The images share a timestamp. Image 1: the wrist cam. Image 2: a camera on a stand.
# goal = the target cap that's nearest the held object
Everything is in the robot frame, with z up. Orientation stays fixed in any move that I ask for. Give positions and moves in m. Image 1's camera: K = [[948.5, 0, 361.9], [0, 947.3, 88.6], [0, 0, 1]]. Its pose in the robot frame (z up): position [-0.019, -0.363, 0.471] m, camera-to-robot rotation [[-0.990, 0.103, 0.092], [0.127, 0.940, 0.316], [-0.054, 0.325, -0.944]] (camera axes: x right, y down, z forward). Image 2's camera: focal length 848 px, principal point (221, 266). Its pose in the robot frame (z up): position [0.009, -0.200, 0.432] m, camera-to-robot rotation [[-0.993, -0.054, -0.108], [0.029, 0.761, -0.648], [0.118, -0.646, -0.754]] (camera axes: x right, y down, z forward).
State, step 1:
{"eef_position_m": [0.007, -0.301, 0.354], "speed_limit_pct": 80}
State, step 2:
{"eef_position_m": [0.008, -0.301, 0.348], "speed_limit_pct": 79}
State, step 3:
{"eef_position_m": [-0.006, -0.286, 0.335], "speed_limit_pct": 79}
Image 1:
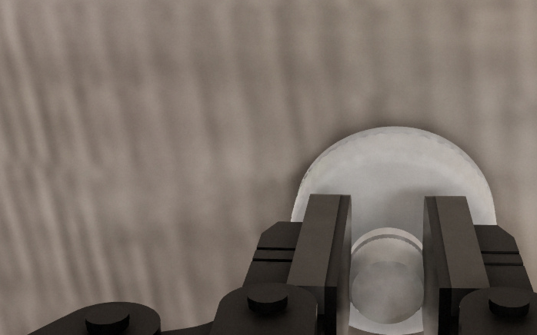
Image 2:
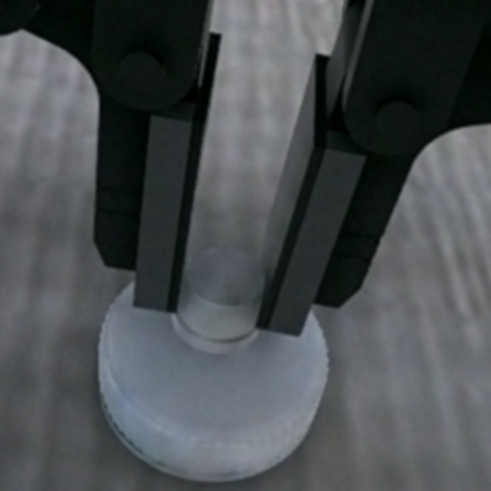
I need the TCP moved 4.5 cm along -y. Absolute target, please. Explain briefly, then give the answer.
Now at [-0.006, -0.286, 0.335]
Move by [0.000, -0.045, 0.000]
x: -0.006 + 0.000 = -0.006
y: -0.286 - 0.045 = -0.331
z: 0.335 + 0.000 = 0.335
Answer: [-0.006, -0.331, 0.335]
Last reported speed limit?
79%
